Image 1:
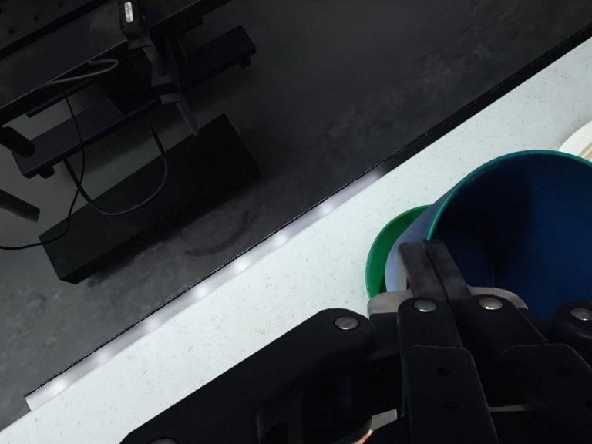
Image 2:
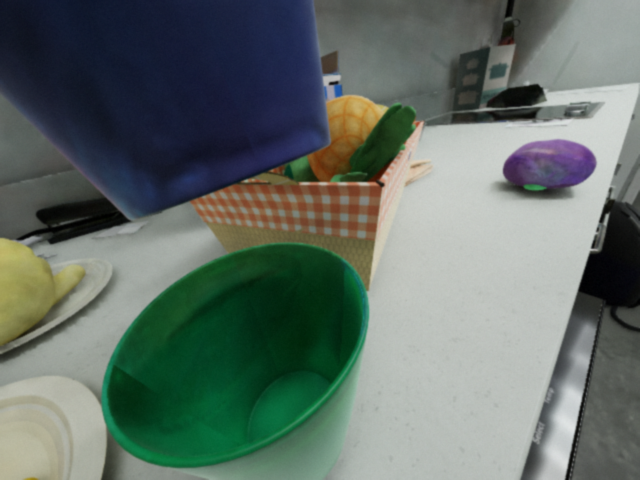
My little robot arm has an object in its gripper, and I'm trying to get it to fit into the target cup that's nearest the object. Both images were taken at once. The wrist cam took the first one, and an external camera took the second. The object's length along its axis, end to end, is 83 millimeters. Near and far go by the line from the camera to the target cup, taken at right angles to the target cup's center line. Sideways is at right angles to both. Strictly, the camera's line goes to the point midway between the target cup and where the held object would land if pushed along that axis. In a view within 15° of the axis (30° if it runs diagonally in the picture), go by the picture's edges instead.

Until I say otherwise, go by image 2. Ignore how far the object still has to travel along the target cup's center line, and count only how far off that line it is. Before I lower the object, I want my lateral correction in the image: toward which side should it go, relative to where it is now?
The left.
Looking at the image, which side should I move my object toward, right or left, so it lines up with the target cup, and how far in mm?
Left, 10.4 mm
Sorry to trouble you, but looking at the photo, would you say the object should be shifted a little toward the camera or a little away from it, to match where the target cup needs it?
toward
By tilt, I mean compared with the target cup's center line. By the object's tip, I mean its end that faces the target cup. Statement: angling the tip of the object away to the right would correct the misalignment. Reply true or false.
false
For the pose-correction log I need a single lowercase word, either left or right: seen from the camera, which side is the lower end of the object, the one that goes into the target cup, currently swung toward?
right
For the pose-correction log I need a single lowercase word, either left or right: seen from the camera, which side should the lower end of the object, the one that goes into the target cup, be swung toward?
left
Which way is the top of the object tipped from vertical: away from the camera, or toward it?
away
